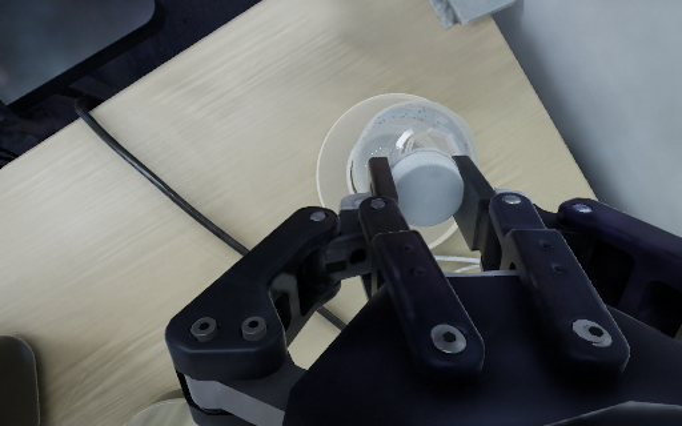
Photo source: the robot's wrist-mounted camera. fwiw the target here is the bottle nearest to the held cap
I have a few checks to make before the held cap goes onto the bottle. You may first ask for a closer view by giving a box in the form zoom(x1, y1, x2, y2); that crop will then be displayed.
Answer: zoom(310, 80, 510, 280)
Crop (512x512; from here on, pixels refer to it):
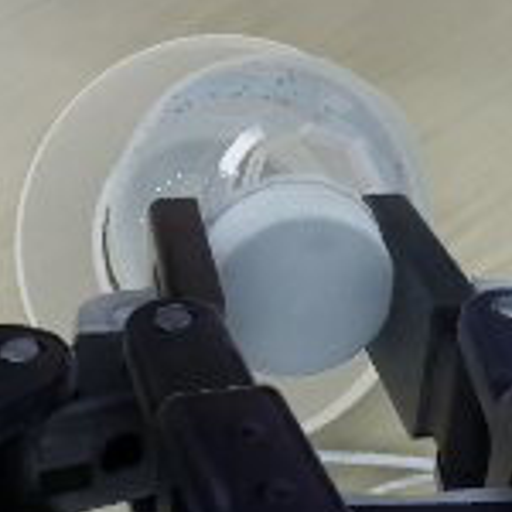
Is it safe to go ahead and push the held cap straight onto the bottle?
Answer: Not yet. Tilt the held cap's rear end 28° toward the top of the picture, pivoting on its leading end. Shift the held cap 7 mm to the right and 11 mm toward the top of the picture. Then push it straight on.
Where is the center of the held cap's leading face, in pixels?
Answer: [284, 260]
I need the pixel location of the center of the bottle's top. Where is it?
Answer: [314, 195]
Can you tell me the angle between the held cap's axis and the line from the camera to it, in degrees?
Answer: 30°
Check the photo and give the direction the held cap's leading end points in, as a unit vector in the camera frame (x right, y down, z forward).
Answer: [-0.02, -0.53, 0.85]
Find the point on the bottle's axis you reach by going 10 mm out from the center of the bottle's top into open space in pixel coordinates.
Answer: [327, 190]
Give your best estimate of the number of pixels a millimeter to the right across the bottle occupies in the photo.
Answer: 6.2
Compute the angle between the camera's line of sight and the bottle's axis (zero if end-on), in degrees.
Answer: 12°
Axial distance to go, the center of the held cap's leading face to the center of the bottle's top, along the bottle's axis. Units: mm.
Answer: Hard to tell when looking along the axis: about 3 to 21 mm. A side view would settle it.
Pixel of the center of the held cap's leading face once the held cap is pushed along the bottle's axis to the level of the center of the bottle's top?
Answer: [270, 261]
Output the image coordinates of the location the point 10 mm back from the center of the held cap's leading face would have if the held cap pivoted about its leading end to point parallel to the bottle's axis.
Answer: [296, 259]
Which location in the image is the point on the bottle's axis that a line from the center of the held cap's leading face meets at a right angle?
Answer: [332, 188]
